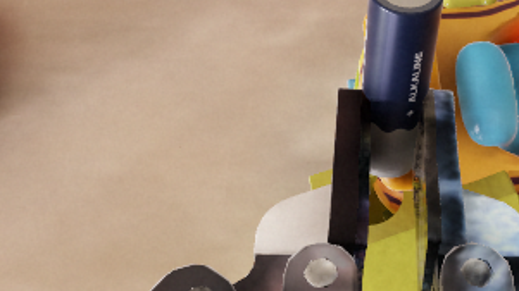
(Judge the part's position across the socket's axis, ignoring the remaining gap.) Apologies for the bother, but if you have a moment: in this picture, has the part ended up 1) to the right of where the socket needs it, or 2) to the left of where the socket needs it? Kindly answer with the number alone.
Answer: 1
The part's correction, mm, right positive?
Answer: -6.5 mm
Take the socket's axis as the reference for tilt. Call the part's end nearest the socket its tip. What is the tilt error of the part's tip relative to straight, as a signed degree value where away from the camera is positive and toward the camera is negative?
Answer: +8°
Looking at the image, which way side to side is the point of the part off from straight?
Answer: Left
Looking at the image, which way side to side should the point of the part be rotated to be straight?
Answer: Right
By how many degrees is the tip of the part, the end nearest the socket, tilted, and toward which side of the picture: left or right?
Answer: 16° to the left
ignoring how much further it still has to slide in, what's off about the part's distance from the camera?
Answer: it's too close
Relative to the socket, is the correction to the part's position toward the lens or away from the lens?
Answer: Away from the lens
